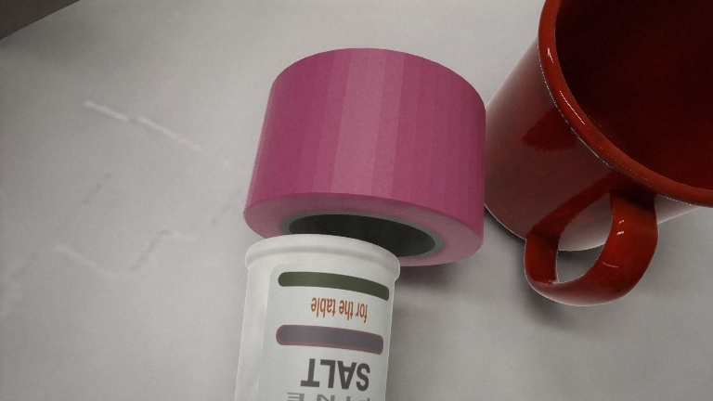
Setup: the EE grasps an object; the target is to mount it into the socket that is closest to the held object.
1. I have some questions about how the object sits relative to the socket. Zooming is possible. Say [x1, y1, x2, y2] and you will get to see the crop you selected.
[160, 61, 500, 401]
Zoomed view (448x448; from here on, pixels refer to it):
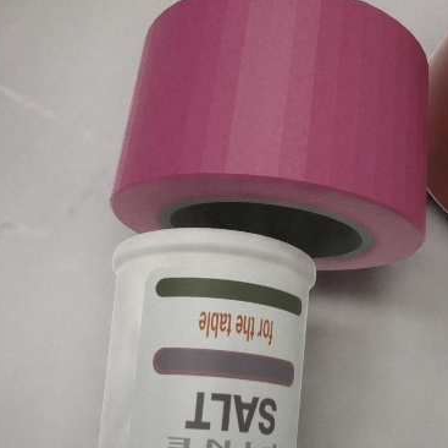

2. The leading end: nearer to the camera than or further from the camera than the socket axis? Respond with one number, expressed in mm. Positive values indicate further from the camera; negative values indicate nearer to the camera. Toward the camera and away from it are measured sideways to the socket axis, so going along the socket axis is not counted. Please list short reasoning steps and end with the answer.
Leading end at [216, 260], socket at [265, 234]
Gap along the axis ≈ 8.8 mm
Pushed straight in, it lands at [221, 223]
Its miss has a component of 5.3 px nearer to the camera
Scale that way ≈ 1.16 px/mm
Offset = 5.3 / 1.16 = 4.6 mm
Answer: -4.6

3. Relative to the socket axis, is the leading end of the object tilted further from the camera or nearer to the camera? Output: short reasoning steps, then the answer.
If it were straight, the object would be seen about 78° from end-on
It's seen about 73° from end-on
Its tail end leans 78 - 73 = 5° nearer to the camera, so its leading end points further from the camera
Answer: Further

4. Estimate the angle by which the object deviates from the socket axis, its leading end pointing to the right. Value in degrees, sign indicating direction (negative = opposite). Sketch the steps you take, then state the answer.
Leading end at [216, 260]
30 mm back along its center line: [201, 402]
If it were straight, that would be at [195, 402]
The difference has a component of 6.5 px to the right
At about 4.88 px/mm, that's 6.5 / 4.88 = 1.3 mm
Its tail end leans asin(1.3 / 30) = 2° that way, so its leading end points to the left
Answer: -2

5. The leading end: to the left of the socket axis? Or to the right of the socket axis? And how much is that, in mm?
Left, 10.4 mm

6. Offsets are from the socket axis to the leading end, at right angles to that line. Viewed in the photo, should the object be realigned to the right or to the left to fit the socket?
Right
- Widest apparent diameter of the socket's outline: 194 px
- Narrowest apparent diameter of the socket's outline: 52 px
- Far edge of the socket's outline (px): [259, 255]
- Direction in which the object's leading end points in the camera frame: [0.07, -0.91, 0.42]
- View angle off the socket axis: 75°
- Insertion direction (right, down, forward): [0.12, -0.93, 0.34]
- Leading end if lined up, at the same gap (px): [260, 270]
